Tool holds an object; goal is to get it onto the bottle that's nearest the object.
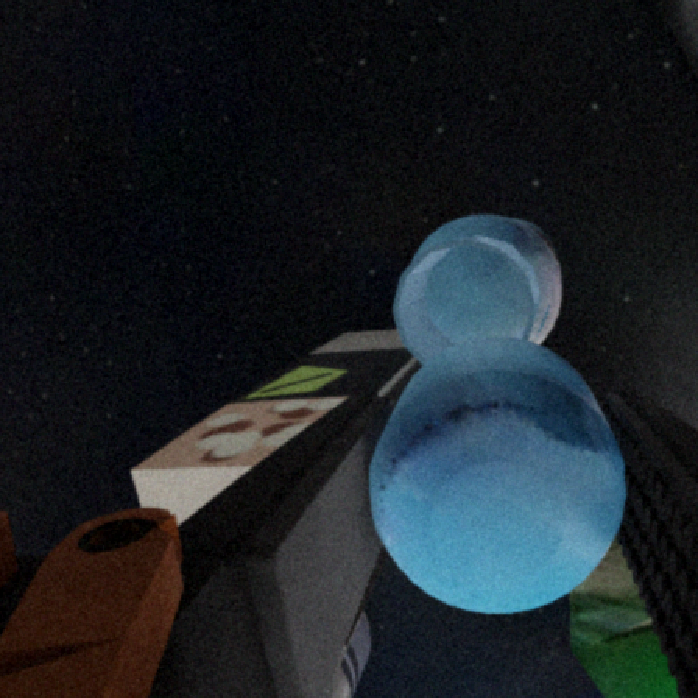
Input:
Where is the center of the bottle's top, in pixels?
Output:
(463, 310)

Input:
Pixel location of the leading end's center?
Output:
(497, 440)

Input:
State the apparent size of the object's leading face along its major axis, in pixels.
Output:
209 px

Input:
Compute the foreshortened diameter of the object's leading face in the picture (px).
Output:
196 px

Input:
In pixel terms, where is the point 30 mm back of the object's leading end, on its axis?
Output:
(497, 516)

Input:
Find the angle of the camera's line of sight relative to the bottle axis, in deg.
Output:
12°

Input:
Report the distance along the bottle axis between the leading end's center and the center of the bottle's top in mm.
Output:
Can't tell exactly when looking along the axis: about 25 to 40 mm. A side view would help.

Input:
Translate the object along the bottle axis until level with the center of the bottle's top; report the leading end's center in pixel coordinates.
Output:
(510, 392)

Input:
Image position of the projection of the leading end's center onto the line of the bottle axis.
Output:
(435, 337)

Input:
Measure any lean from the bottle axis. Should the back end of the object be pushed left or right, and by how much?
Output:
Left, 5°

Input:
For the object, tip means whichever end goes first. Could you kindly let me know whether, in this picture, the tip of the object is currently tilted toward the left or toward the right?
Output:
The tip is tilted toward the left.

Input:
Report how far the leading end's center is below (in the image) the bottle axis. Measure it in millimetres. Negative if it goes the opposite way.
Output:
19.3

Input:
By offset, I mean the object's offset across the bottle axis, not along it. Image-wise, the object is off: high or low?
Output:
Low

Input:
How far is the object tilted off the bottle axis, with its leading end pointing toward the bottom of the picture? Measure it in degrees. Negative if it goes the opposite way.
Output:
0
